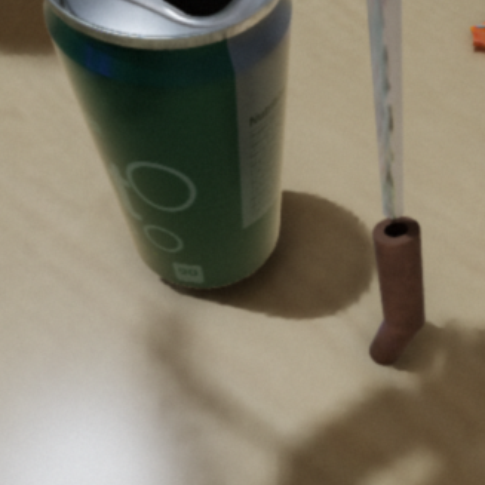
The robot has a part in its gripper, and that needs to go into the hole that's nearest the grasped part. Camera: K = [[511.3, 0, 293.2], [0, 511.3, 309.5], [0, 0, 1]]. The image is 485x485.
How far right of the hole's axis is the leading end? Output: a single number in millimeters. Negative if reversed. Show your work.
Leading end at (393, 210), hole at (396, 229)
Gap along the axis ≈ 6.4 mm
Pushed straight in, it lands at (395, 229)
Its miss has a component of 0.9 px left
Scale that way ≈ 3.73 px/mm
Offset = 0.9 / 3.73 = 0.2 mm
=> -0.2

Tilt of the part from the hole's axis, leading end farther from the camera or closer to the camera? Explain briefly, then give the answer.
If it were straight, the part would be seen about 56° from end-on
It's seen about 37° from end-on
Its back end leans 56 - 37 = 19° closer to the camera, so its leading end points farther from the camera
=> Farther

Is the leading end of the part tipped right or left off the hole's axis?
Left

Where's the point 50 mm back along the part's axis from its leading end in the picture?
(386, 41)

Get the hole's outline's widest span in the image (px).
25 px

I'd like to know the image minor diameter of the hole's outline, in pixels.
14 px

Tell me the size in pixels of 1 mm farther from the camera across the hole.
2.2

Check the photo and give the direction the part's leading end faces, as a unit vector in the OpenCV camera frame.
[0.20, 0.44, 0.88]

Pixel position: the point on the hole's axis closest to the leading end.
(394, 210)
